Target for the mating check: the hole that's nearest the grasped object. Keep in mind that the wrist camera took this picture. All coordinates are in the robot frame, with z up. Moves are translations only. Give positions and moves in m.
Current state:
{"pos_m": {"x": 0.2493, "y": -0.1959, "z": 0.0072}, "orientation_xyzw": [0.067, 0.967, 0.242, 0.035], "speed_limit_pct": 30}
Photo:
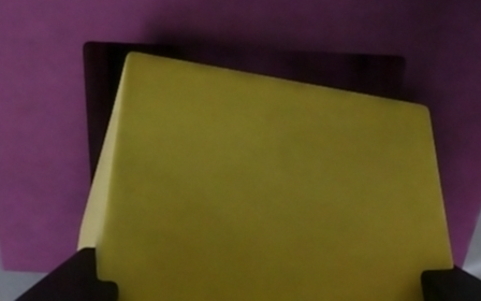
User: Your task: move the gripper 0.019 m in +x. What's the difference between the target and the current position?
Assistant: {"x": 0.0190, "y": 0.0000, "z": 0.0000}

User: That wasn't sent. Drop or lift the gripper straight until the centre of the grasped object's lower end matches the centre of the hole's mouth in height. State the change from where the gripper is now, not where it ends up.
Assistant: {"x": 0.0000, "y": 0.0000, "z": -0.0020}
